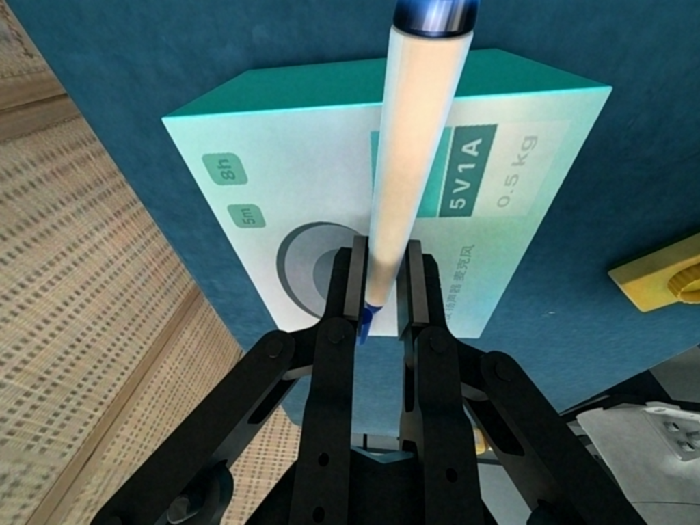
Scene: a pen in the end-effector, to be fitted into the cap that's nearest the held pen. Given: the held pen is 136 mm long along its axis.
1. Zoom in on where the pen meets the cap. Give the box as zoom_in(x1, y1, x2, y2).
zoom_in(330, 260, 430, 360)
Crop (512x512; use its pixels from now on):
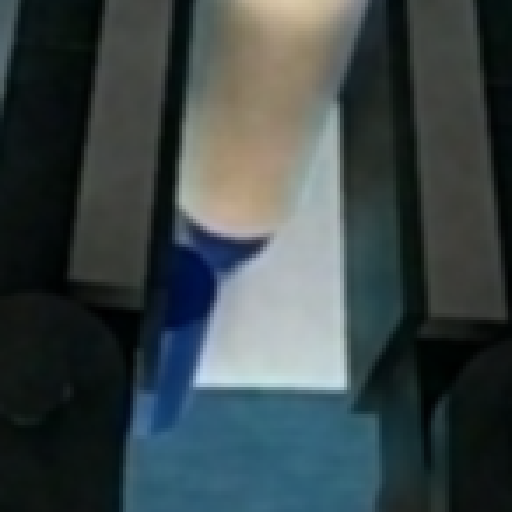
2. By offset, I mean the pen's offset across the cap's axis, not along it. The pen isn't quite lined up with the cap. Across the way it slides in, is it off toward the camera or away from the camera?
toward
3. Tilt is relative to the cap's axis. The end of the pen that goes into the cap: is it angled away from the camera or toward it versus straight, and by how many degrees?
Away from the camera, 12°
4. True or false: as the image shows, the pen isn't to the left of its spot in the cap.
True
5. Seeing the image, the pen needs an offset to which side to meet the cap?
The left
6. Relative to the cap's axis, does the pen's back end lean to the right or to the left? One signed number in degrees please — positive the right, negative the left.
-1
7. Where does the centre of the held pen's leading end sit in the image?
(222, 256)
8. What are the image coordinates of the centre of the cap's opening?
(164, 283)
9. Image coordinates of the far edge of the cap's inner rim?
(173, 242)
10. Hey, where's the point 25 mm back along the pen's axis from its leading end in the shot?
(241, 164)
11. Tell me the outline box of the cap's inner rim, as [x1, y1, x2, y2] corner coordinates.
[114, 241, 214, 327]
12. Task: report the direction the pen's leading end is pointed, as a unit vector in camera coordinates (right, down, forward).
[0.00, 0.55, 0.83]
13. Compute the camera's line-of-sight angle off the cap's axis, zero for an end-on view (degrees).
34
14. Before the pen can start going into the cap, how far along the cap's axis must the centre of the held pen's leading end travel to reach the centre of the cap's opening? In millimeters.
13.0 mm
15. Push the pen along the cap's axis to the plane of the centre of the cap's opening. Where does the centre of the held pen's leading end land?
(209, 314)
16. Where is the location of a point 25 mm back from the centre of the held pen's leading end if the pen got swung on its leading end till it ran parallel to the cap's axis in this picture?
(251, 124)
